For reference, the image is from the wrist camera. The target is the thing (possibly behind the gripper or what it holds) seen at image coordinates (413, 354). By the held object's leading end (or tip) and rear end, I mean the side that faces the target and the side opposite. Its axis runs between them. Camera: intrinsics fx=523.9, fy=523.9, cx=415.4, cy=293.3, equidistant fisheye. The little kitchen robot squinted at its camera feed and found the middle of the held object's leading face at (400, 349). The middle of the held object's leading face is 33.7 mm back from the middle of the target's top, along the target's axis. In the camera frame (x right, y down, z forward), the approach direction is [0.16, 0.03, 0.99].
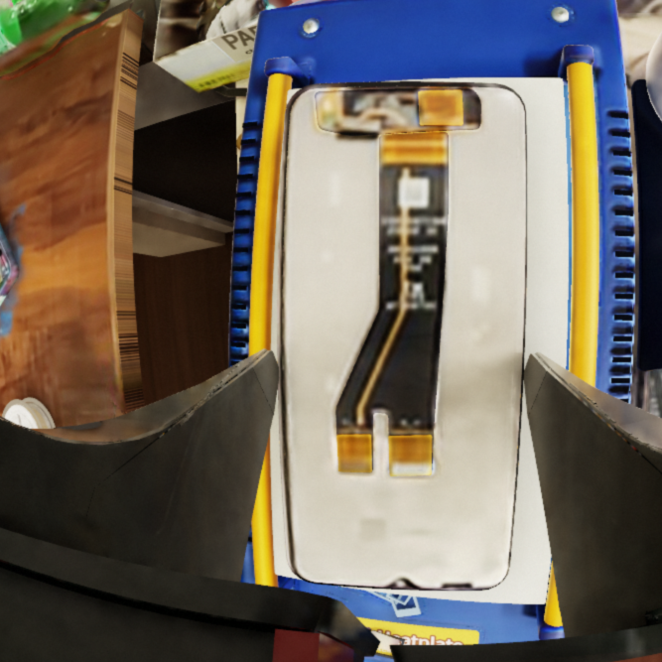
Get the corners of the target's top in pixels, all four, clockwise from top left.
(284, 81), (573, 72), (548, 620), (271, 588)
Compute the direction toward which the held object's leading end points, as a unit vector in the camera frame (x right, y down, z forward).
[0.00, -0.02, 1.00]
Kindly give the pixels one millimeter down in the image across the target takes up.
2.8
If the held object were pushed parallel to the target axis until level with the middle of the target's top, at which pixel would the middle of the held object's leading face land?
(417, 343)
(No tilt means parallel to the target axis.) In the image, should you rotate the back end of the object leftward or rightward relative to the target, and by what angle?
Leftward, 9°
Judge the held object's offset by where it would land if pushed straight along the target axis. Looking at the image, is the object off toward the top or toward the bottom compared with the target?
It's off toward the top of the image.
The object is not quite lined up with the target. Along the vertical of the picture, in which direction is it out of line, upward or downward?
Upward
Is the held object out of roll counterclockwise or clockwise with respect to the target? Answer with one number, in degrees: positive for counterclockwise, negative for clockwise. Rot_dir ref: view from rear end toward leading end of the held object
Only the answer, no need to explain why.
1
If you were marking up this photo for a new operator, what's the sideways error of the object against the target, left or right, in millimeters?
Right, 1.5 mm
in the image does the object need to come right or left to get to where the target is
left
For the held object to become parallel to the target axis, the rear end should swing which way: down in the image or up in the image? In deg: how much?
up, 3 degrees
